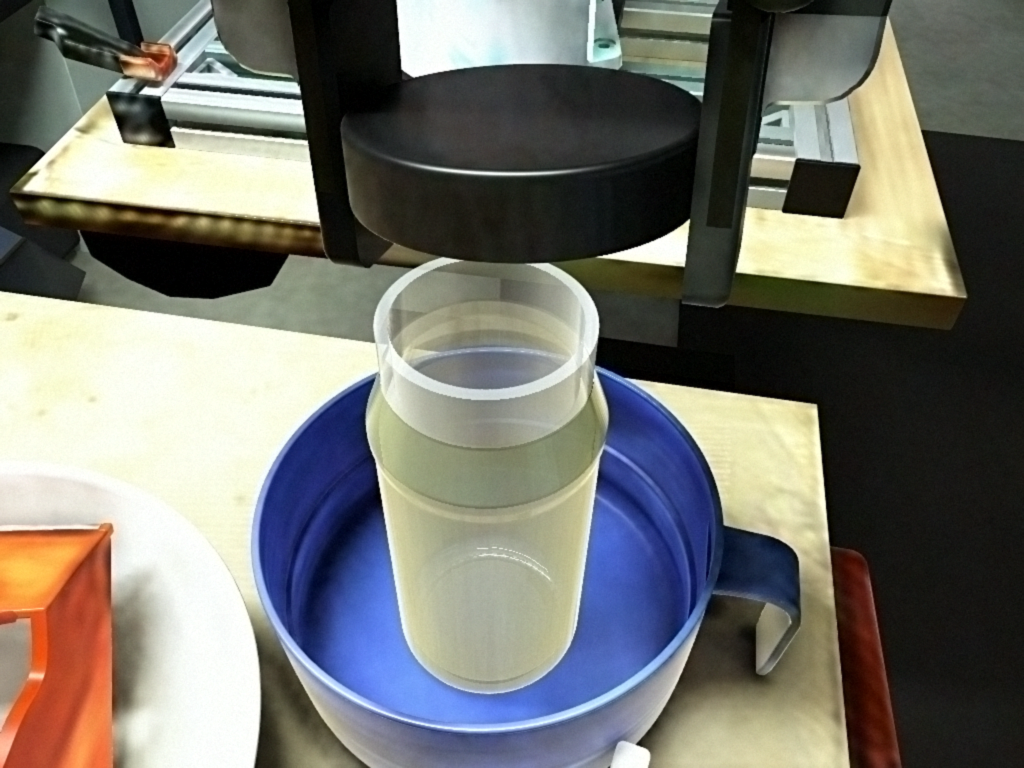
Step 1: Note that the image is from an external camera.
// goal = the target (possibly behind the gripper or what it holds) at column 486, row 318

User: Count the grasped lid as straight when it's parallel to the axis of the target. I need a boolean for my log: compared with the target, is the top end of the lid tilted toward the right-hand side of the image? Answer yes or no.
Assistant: no

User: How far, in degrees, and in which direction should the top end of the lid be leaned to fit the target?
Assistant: 2° to the right

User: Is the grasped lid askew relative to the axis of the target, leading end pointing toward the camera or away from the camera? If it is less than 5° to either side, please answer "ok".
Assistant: Toward

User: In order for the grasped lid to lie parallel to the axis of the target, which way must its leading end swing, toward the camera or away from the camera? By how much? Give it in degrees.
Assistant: Away, 11°

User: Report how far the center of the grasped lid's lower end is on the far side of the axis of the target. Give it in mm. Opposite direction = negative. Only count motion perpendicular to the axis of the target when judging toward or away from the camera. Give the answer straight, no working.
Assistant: -10

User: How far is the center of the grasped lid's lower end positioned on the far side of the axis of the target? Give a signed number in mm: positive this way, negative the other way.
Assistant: -10
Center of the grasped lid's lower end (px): (525, 187)
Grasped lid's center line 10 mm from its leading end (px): (524, 117)
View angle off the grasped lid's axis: 69°
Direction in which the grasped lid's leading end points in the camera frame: [0.02, 0.83, 0.56]
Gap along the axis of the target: 33 mm
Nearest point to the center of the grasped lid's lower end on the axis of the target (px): (485, 152)
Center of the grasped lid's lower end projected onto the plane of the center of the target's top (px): (520, 356)
